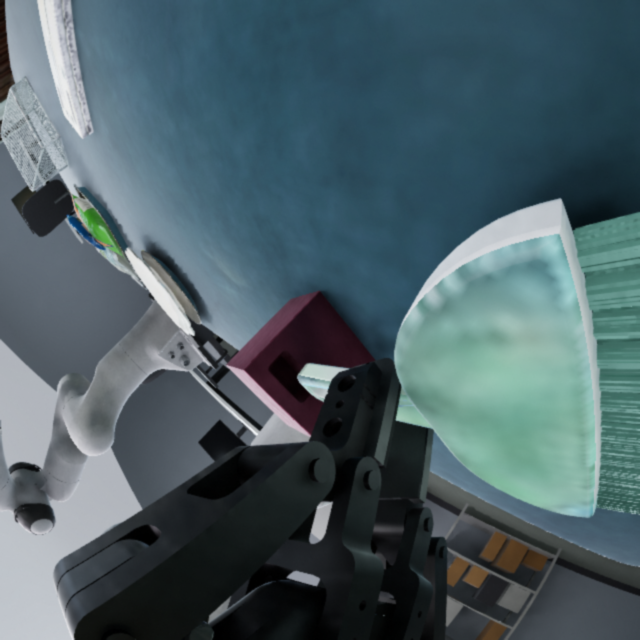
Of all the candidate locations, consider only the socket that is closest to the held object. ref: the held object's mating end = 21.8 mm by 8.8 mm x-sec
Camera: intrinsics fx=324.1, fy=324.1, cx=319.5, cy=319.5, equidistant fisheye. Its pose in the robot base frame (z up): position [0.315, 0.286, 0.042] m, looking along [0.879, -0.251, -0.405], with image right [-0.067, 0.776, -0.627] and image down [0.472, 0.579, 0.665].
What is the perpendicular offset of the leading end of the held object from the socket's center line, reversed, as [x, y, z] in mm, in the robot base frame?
[-3.3, -4.8, 3.0]
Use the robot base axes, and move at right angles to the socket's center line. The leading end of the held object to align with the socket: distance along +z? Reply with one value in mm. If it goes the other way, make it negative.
3.0
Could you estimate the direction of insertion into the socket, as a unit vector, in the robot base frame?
[0.83, -0.56, 0.00]
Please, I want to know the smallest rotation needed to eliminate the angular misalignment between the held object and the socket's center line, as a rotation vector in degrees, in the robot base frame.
[2, 3, 6]
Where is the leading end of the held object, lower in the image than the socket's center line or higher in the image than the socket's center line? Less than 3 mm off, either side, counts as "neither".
neither
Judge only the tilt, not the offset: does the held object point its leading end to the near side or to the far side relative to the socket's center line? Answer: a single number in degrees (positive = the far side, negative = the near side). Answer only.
-7
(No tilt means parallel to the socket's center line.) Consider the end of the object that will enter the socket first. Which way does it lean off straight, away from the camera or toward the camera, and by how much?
Toward the camera, 7°
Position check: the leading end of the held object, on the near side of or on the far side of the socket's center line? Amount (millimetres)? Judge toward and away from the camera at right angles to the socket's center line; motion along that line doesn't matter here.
6.5 mm to the far side
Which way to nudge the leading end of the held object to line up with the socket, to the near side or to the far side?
Near side
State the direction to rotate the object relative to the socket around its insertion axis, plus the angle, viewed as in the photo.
clockwise, 3°
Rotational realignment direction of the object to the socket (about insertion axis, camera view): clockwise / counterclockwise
clockwise
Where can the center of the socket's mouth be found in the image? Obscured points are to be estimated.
[293, 377]
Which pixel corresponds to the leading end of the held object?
[309, 381]
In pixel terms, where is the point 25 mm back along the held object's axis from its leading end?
[341, 388]
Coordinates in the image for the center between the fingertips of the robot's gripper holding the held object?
[388, 408]
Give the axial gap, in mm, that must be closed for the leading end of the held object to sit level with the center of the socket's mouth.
5.2 mm
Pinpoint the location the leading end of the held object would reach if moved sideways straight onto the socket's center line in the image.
[298, 378]
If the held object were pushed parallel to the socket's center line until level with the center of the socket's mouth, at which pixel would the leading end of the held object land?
[304, 380]
